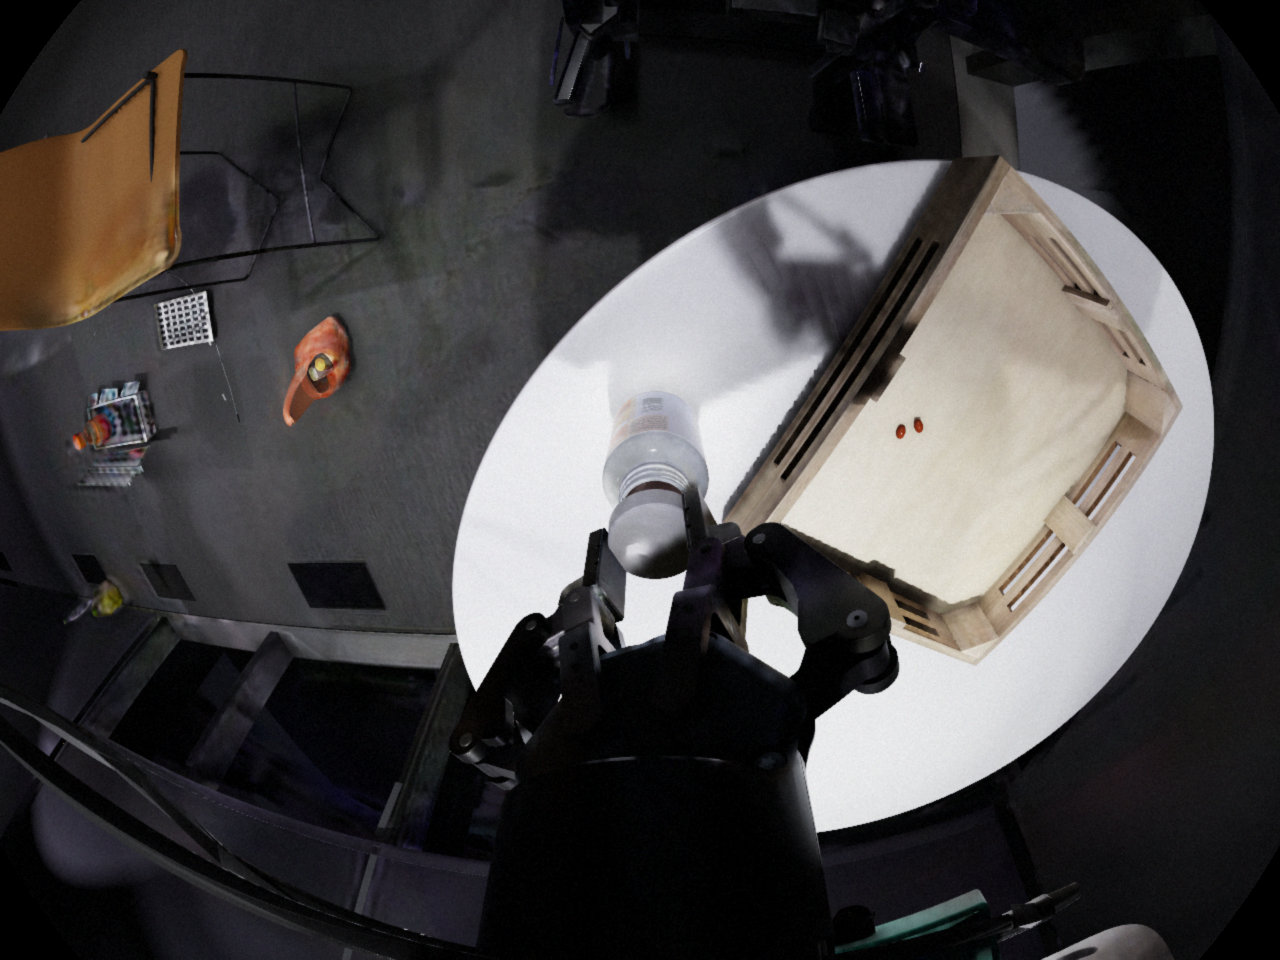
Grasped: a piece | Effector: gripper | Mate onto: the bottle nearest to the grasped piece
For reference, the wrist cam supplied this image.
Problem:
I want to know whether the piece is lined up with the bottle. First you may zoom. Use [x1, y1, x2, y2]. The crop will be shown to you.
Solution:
[550, 420, 720, 590]
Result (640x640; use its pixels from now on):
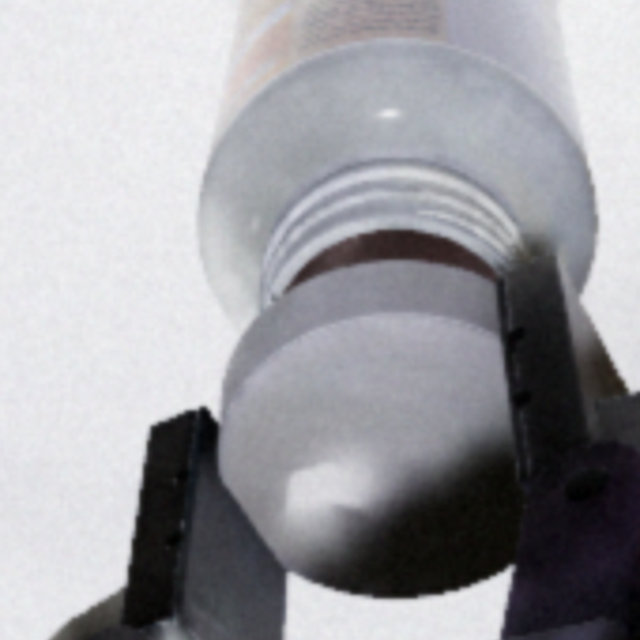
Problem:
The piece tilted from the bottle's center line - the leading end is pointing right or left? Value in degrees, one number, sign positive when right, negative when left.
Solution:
-1.1
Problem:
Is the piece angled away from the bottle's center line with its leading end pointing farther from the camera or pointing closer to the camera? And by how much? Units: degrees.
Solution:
closer, 1.3 deg
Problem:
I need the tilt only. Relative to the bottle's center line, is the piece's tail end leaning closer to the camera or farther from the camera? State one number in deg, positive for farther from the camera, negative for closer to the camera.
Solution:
1.3
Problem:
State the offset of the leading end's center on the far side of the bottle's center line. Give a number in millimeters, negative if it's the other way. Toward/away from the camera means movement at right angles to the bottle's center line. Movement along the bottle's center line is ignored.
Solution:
-7.5
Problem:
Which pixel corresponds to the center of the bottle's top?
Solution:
[397, 335]
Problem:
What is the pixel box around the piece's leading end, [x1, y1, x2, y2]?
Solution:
[221, 259, 572, 542]
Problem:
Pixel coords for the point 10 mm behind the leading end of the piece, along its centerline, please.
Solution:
[398, 462]
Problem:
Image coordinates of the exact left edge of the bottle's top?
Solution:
[260, 334]
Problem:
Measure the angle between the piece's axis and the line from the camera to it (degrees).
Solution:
36.2 deg
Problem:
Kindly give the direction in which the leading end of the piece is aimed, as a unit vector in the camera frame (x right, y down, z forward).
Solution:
[0.01, -0.51, 0.86]
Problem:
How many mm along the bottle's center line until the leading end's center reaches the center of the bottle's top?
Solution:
26.9 mm
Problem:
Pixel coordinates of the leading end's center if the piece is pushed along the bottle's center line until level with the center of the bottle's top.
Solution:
[397, 285]
